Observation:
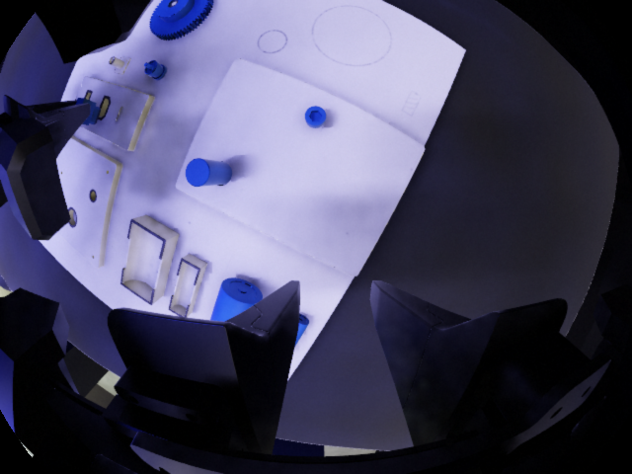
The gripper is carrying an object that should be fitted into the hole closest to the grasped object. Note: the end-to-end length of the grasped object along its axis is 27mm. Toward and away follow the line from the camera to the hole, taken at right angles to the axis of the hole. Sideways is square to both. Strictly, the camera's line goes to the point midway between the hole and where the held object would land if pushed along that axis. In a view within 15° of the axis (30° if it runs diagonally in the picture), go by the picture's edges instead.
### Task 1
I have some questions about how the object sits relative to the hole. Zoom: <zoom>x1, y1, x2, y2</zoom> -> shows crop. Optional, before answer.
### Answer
<zoom>40, 60, 140, 160</zoom>
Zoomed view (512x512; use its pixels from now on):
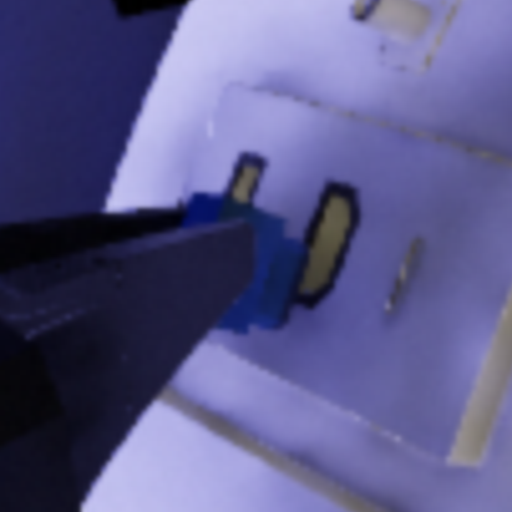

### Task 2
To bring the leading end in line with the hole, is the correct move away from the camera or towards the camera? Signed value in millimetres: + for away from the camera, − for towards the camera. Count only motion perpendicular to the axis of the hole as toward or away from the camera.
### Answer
-1

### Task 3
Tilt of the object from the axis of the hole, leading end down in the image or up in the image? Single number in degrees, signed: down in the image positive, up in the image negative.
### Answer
5

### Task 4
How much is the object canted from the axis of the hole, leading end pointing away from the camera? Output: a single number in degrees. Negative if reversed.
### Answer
0
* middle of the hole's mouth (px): (324,246)
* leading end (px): (287,287)
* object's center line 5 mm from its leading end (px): (269,281)
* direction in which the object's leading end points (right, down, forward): [-0.03, -0.14, 0.99]
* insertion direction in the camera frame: [0.01, -0.23, 0.97]
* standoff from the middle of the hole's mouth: 5 mm
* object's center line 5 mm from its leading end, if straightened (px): (268,283)
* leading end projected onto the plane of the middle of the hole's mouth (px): (307,291)
